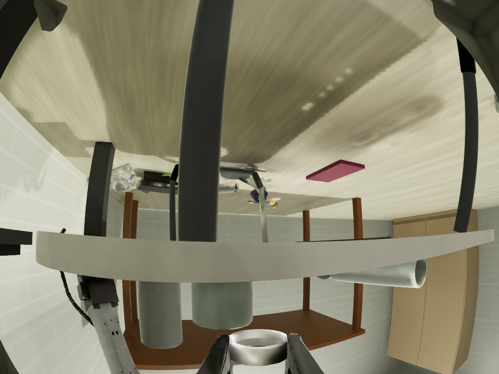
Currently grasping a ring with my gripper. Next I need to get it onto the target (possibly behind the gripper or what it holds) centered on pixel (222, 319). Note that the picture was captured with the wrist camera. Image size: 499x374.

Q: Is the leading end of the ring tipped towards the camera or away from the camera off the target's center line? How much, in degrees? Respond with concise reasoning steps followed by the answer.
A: Leading end at [258, 337]
10 mm back along its center line: [258, 358]
If it were straight, that would be at [258, 357]
The difference has a component of 0.6 px towards the camera
At about 1.01 px/mm, that's 0.6 / 1.01 = 0.6 mm
Its back end leans asin(0.6 / 10) = 3° that way, so its leading end points away from the camera
Answer: away, 3°

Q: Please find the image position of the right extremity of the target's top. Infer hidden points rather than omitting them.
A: [252, 320]

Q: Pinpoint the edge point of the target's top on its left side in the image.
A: [192, 318]

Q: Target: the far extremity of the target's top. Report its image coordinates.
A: [224, 311]

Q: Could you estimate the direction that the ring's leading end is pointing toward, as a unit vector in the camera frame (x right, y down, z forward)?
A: [-0.01, -0.97, 0.23]

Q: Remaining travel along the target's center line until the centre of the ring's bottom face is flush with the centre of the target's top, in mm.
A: 6.8 mm

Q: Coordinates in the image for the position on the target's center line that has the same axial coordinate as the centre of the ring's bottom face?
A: [222, 333]

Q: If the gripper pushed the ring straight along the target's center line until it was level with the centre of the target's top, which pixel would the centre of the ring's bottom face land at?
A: [258, 323]
